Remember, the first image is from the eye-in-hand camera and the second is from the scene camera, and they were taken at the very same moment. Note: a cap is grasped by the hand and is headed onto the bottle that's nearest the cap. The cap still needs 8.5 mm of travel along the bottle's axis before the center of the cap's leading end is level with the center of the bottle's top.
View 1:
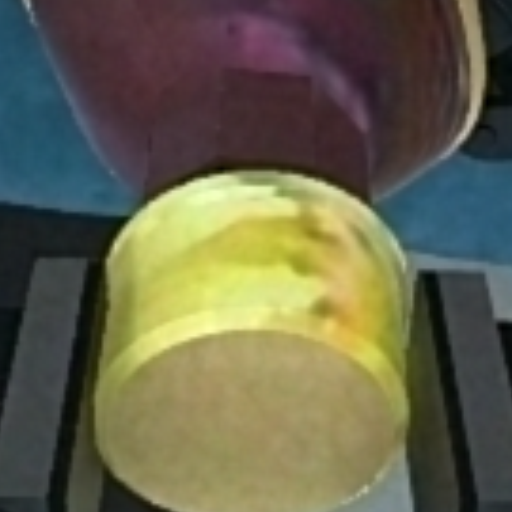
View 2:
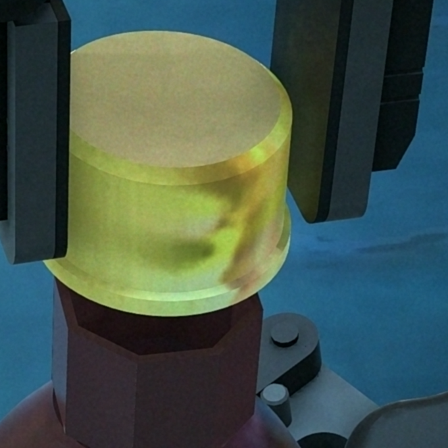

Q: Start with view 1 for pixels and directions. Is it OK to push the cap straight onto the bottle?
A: No. Shift the cap 1.6 mm away from the camera. Then push it straight on.
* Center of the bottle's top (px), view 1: (254, 255)
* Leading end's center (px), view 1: (257, 290)
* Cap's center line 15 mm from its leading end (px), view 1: (257, 382)
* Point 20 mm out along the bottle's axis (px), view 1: (251, 370)
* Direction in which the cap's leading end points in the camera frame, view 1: [-0.08, -0.65, 0.75]
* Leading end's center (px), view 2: (161, 234)
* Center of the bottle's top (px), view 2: (158, 292)
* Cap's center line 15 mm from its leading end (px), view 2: (167, 144)
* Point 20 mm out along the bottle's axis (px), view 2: (164, 173)
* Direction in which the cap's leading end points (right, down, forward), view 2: [-0.05, 0.76, 0.64]
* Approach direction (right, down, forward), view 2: [-0.03, 0.77, 0.64]
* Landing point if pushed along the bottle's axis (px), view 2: (158, 283)
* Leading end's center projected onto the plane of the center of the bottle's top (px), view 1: (259, 244)
